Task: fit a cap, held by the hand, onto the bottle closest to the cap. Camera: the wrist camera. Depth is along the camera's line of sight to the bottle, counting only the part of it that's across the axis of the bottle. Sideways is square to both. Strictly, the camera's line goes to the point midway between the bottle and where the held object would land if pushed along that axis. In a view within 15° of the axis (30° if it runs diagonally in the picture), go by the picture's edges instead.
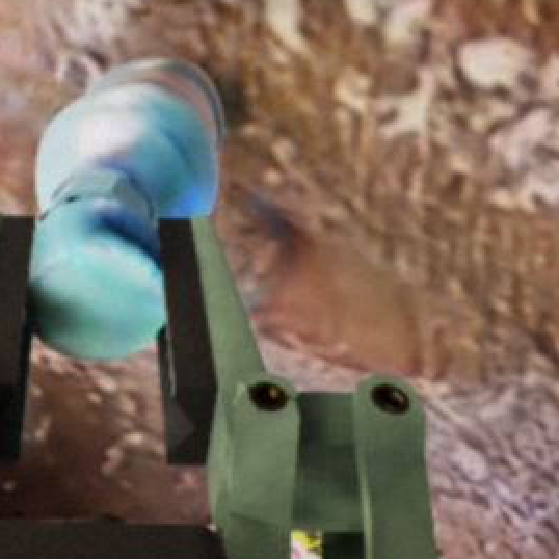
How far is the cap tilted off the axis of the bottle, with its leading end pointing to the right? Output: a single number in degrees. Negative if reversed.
-14
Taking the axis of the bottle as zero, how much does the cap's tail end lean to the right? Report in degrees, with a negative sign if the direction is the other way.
14
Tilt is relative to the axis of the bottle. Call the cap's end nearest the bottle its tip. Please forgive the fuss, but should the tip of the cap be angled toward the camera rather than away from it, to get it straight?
No
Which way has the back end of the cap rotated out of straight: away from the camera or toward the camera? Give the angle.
Away from the camera, 10°
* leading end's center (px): [96, 254]
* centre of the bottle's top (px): [90, 241]
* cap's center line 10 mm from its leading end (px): [95, 281]
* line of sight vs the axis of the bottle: 22 degrees
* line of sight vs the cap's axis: 36 degrees
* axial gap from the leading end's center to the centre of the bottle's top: 8 mm
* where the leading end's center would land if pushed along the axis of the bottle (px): [101, 243]
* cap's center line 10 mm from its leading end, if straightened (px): [88, 271]
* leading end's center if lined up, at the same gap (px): [84, 252]
